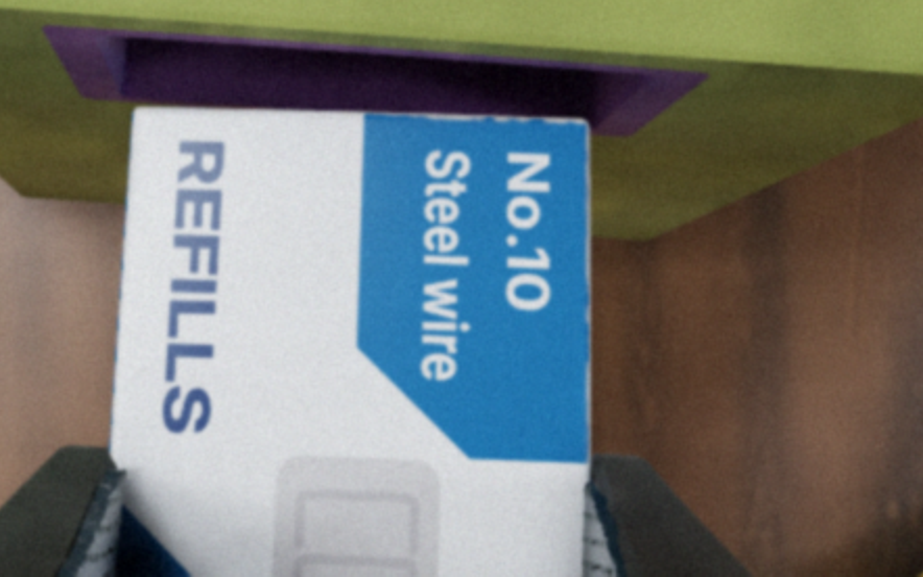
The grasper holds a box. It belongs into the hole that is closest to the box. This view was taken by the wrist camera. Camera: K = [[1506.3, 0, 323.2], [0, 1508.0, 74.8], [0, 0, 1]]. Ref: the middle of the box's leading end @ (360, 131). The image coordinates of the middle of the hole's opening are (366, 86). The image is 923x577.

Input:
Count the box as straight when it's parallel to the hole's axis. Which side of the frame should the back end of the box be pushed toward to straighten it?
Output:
Left

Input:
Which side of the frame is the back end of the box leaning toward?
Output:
Right

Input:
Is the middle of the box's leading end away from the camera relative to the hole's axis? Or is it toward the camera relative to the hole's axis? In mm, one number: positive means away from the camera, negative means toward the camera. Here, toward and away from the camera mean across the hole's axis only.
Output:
4

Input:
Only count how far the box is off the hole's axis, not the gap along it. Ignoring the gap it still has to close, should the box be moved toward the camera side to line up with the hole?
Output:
Yes

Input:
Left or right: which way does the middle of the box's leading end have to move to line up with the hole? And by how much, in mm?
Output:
0 mm

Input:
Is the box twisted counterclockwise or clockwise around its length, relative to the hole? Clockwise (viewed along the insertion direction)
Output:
Counterclockwise

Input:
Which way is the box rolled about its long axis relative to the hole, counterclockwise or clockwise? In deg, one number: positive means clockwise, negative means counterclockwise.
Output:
-4
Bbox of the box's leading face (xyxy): [130, 103, 591, 155]
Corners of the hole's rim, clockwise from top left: (92, 33), (658, 74), (592, 130), (122, 97)
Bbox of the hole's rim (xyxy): [92, 33, 658, 130]
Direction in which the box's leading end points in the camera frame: [0.04, -0.97, 0.23]
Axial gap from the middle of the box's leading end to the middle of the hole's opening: 2 mm
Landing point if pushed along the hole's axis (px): (362, 98)
